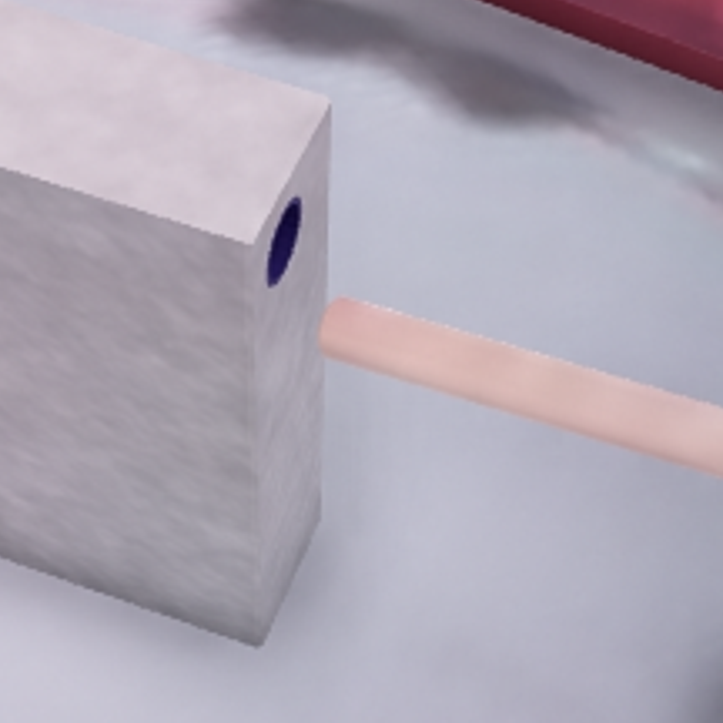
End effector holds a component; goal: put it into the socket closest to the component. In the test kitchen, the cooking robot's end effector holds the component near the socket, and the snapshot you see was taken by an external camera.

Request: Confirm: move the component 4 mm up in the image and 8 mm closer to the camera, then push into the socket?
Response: No. That move goes the wrong way. Swing the component's rear end 8 degrees farther from the camera, pivoting on its leading end. Move the component 4 mm up in the image and 8 mm farther from the camera. Then slide it straight in.
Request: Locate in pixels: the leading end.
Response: [328, 325]
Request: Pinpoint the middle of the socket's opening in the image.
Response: [284, 241]
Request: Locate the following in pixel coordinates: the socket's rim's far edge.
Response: [293, 245]
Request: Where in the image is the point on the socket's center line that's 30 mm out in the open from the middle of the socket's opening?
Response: [697, 369]
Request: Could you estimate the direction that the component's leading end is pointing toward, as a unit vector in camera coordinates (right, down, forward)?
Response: [-0.93, -0.28, 0.22]
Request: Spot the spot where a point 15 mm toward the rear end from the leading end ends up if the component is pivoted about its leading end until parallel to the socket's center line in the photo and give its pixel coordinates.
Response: [549, 394]
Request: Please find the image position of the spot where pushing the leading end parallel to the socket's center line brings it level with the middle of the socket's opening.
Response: [234, 295]
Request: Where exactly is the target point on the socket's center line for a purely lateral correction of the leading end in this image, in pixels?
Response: [372, 269]
